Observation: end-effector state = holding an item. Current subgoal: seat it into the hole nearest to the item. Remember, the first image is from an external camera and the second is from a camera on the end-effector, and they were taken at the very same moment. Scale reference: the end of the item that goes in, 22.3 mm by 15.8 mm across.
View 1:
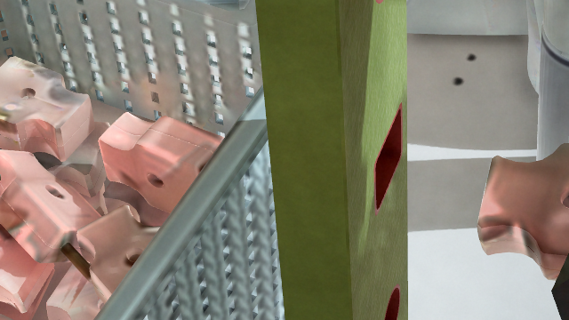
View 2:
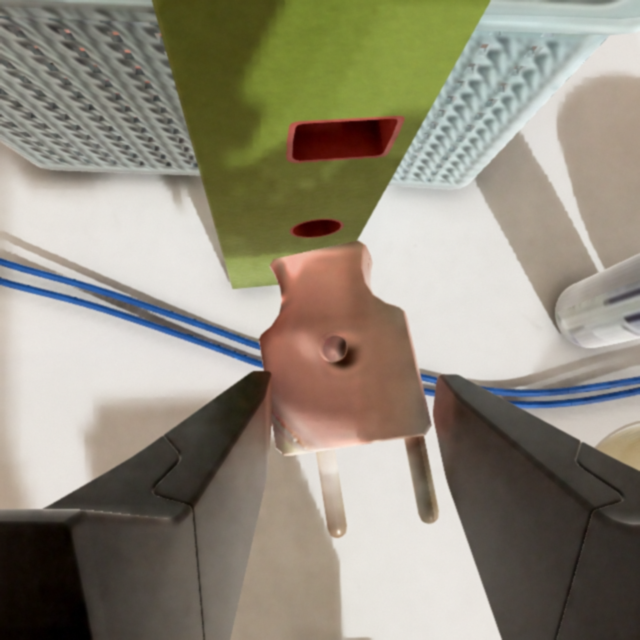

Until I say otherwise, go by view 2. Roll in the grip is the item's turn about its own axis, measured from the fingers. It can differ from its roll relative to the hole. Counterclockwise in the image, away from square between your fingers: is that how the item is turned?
Yes

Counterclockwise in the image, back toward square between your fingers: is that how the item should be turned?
No

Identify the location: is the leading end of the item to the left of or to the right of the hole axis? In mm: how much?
8 mm left

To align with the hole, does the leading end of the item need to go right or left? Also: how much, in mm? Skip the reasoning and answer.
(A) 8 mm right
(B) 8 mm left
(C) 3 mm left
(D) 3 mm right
A

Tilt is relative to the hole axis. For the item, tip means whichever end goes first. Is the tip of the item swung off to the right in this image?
No.

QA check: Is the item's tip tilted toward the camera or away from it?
The tip is tilted 7° away from the camera.

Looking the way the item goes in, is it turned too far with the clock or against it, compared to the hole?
Against it

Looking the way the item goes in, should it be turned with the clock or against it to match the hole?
With it
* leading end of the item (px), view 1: [486, 204]
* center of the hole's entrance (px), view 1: [388, 159]
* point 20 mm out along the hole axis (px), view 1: [464, 173]
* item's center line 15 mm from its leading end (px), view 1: [545, 210]
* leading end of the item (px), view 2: [321, 258]
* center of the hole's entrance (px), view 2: [342, 141]
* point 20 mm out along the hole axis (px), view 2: [353, 221]
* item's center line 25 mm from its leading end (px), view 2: [337, 364]
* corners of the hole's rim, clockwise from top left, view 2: [294, 124], [400, 118], [382, 155], [290, 161]
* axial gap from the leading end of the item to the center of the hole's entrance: 28 mm
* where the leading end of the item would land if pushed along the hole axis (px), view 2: [307, 146]
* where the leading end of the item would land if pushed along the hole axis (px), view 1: [379, 184]
